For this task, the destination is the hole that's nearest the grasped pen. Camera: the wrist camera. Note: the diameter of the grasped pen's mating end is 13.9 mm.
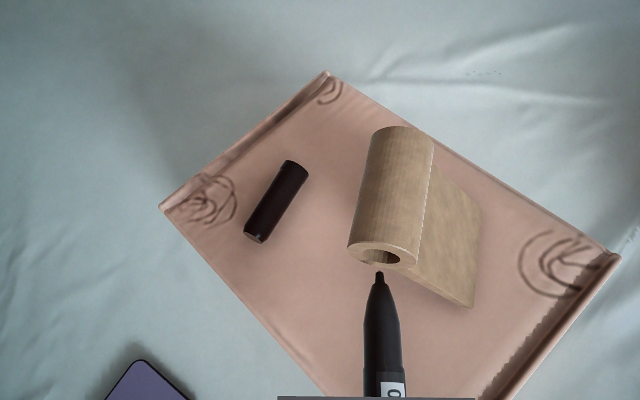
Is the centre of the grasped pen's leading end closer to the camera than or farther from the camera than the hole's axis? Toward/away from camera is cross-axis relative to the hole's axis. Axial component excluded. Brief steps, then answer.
Leading end at (379, 270), hole at (381, 256)
Gap along the axis ≈ 3.3 mm
Pushed straight in, it lands at (380, 262)
Its miss has a component of 5.6 px farther from the camera
Scale that way ≈ 0.83 px/mm
Offset = 5.6 / 0.83 = 6.7 mm
So: Farther
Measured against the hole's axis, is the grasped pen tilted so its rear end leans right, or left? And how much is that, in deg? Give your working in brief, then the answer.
Leading end at (379, 270)
30 mm back along its center line: (382, 347)
If it were straight, that would be at (365, 346)
The difference has a component of 17.2 px right
At about 2.76 px/mm, that's 17.2 / 2.76 = 6.2 mm
Its rear end leans asin(6.2 / 30) = 12° that way, so its leading end points left
So: Right, 12 degrees
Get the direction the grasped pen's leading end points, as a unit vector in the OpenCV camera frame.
[0.03, -0.86, 0.50]
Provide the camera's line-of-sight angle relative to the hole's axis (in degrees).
71 degrees
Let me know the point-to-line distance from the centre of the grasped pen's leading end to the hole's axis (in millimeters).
6.7 mm
